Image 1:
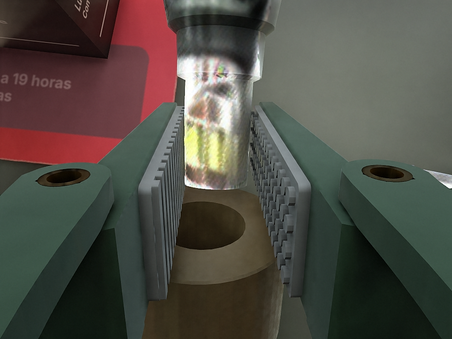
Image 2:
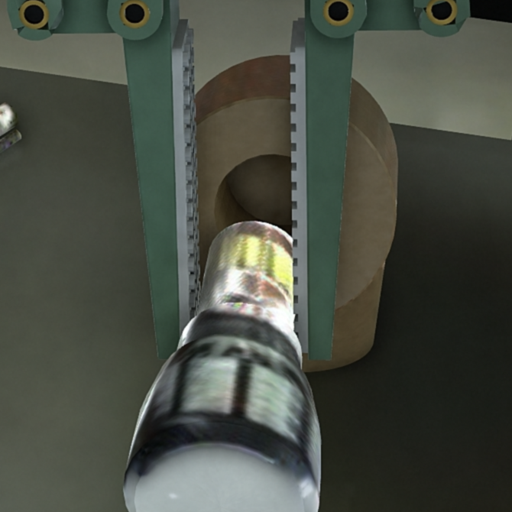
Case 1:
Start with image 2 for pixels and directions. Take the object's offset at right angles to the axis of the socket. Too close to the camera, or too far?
Too far.
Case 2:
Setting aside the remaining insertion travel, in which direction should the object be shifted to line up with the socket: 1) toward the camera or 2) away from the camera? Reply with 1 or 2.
1
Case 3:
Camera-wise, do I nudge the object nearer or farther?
nearer
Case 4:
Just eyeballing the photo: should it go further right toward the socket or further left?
It should go further right.
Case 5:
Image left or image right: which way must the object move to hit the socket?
Image right
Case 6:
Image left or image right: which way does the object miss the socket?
Image left
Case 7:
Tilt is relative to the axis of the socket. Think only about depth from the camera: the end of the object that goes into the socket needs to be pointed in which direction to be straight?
Away from the camera
